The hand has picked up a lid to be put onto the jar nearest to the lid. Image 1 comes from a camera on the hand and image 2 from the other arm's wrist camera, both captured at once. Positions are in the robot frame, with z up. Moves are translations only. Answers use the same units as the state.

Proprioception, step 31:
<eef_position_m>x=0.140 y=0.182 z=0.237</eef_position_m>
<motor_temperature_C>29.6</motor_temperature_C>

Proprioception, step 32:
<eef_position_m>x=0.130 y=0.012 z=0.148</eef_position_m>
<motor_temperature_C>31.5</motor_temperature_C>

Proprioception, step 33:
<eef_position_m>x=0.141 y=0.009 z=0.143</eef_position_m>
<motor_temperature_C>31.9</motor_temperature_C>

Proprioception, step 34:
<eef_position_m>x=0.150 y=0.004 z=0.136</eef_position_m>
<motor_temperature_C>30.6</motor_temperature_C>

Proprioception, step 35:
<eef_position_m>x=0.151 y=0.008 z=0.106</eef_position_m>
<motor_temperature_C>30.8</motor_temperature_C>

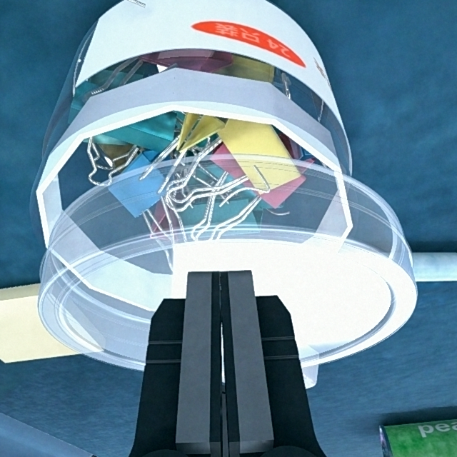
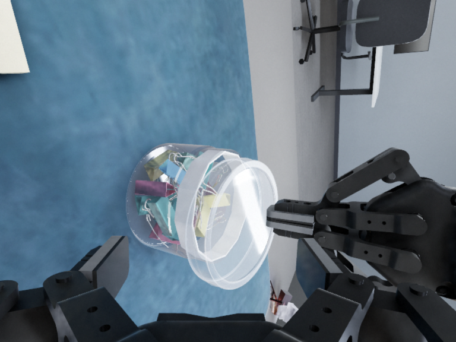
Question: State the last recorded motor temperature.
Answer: 30.8 C
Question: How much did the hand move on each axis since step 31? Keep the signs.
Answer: x=0.011 y=-0.174 z=-0.131
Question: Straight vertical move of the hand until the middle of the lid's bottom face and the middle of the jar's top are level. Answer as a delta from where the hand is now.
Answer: x=0.000 y=0.000 z=-0.007
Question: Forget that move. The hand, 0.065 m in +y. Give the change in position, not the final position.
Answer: x=0.000 y=0.065 z=0.000
